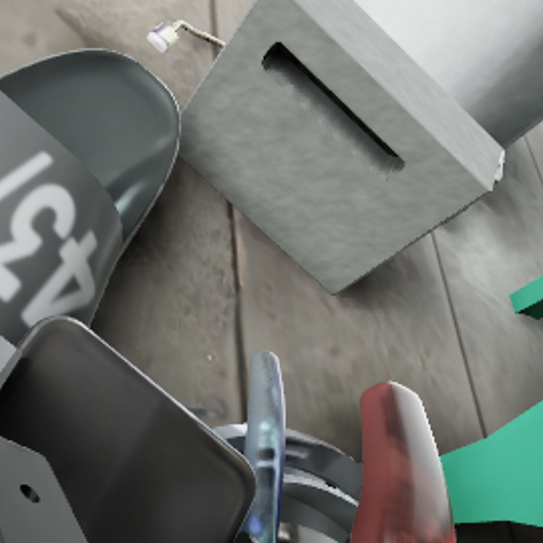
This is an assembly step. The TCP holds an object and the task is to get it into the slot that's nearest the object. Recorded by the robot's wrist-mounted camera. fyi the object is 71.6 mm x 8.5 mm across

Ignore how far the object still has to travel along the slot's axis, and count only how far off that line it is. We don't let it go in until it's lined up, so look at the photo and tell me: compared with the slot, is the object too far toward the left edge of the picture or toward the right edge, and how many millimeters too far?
Toward the right edge, 3 mm
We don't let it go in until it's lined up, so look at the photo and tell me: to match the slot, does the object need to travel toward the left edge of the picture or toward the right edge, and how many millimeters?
Toward the left edge, 3 mm
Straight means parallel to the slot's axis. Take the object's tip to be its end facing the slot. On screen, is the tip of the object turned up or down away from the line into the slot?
up
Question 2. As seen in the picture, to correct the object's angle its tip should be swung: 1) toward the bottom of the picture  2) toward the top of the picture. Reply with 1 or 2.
1
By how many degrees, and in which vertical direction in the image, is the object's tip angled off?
9.7° up
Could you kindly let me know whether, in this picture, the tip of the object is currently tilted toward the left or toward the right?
The tip is tilted toward the right.
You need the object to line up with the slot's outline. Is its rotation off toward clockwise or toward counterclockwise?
It's off toward clockwise.
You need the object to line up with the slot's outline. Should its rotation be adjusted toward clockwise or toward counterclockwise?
It should be adjusted toward counterclockwise.
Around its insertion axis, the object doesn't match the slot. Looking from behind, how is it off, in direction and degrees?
Clockwise by 4.1°
